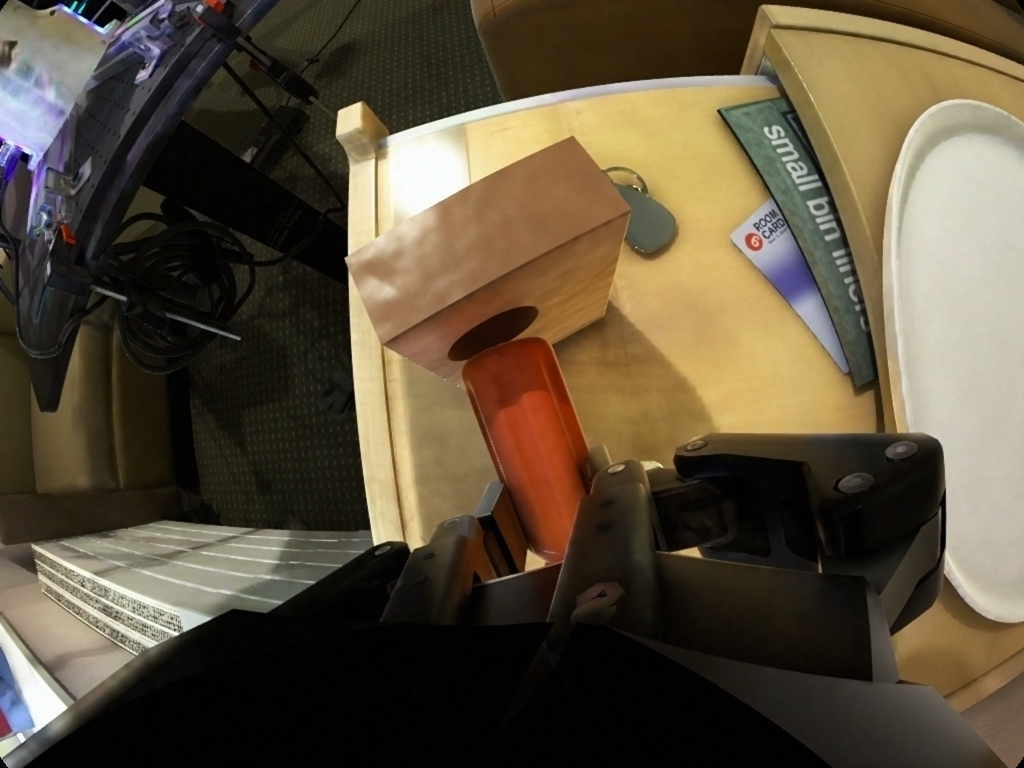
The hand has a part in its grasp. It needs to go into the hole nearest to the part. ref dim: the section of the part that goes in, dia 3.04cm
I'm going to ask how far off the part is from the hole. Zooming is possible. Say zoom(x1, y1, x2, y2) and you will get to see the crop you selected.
zoom(370, 300, 690, 620)
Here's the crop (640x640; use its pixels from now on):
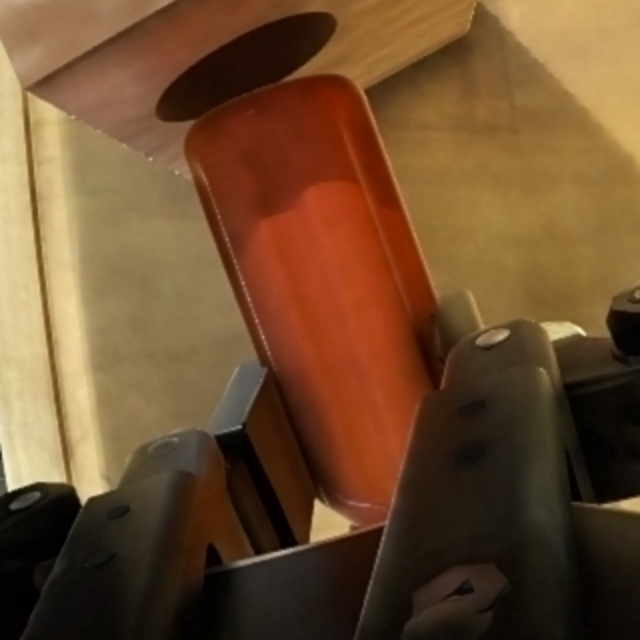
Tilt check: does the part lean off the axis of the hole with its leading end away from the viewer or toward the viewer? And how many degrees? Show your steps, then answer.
If it were straight, the part would be seen about 75° from end-on
It's seen about 81° from end-on
Its back end leans 81 - 75 = 6° away from the viewer, so its leading end points toward the viewer
So: Toward, 6°
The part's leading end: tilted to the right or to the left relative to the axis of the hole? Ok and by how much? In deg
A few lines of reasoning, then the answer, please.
Leading end at (264, 99)
50 mm back along its center line: (369, 393)
If it were straight, that would be at (415, 377)
The difference has a component of 49.1 px to the left
At about 6.39 px/mm, that's 49.1 / 6.39 = 7.7 mm
Its back end leans asin(7.7 / 50) = 9° that way, so its leading end points to the right
So: Right, 9°
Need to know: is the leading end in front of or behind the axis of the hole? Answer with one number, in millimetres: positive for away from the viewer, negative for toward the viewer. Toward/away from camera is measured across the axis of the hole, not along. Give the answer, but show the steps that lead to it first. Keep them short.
Leading end at (264, 99), hole at (247, 69)
Gap along the axis ≈ 4.7 mm
Pushed straight in, it lands at (250, 74)
Its miss has a component of 5.9 px away from the viewer
Scale that way ≈ 1.82 px/mm
Offset = 5.9 / 1.82 = 3.2 mm
So: 3.2
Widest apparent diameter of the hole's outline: 205 px
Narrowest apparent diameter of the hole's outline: 60 px
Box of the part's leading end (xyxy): [183, 66, 343, 129]
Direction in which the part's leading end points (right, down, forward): [-0.33, -0.94, 0.08]
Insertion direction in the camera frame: [-0.47, -0.87, 0.18]
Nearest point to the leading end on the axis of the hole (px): (261, 94)
